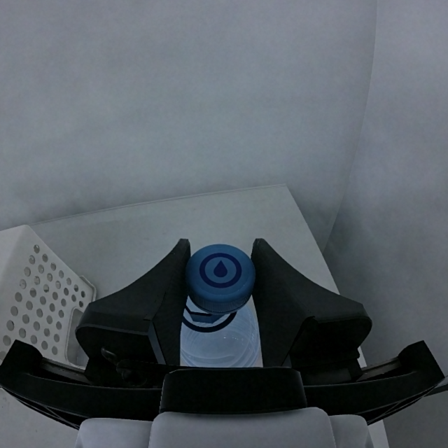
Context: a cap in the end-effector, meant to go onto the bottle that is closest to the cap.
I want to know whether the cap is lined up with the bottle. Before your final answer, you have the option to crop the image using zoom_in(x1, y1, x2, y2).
zoom_in(160, 200, 290, 330)
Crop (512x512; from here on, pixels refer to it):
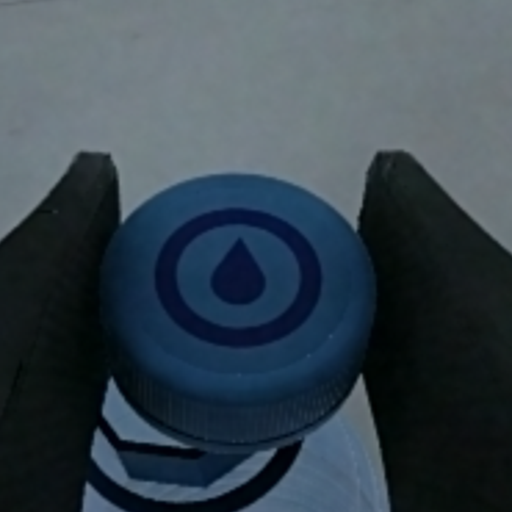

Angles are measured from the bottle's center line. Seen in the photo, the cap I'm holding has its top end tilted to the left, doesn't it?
No

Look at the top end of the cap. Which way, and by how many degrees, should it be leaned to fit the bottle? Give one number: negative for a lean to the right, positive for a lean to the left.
+6.2°
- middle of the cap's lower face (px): [234, 335]
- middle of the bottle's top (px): [172, 366]
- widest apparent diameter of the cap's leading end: 260 px
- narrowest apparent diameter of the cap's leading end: 223 px
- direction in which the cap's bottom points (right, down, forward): [-0.04, 0.70, 0.71]
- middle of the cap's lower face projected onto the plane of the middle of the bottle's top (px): [237, 348]
